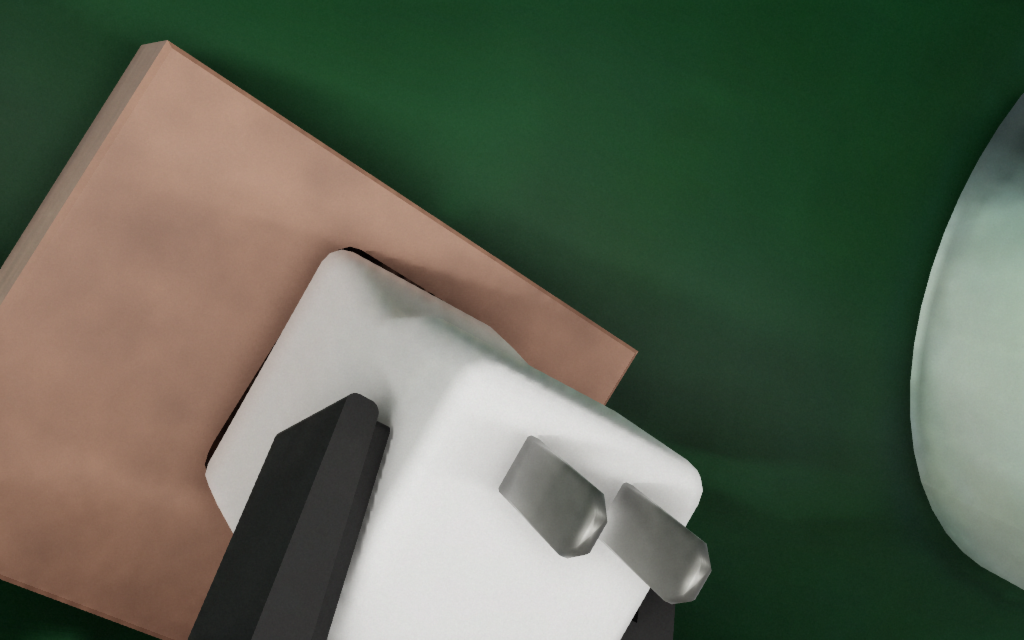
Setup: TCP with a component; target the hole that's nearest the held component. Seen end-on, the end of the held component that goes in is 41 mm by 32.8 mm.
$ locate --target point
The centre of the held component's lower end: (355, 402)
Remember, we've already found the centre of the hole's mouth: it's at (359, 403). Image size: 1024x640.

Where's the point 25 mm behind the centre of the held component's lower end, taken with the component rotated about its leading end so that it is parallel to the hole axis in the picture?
(403, 457)
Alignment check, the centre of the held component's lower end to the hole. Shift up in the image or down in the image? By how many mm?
1.1 mm down
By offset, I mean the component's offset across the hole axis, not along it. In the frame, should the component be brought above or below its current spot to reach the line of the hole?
Below
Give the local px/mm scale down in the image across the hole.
6.0
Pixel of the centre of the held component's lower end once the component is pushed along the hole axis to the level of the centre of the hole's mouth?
(350, 397)
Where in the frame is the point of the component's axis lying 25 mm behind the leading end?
(400, 460)
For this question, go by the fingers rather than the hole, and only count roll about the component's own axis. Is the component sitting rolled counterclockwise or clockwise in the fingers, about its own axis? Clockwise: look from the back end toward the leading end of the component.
counterclockwise
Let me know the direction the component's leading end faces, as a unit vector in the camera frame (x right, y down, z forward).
[-0.38, -0.24, 0.90]
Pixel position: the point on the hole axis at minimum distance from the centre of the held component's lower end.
(363, 408)
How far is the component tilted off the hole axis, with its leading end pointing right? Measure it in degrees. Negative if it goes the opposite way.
1
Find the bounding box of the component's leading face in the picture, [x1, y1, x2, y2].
[196, 240, 501, 550]
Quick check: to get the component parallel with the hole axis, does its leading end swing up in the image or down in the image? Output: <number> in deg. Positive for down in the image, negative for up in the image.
1
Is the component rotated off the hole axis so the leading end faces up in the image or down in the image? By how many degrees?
1 degree up
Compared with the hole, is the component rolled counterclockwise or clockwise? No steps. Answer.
counterclockwise
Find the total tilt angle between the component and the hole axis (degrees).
1
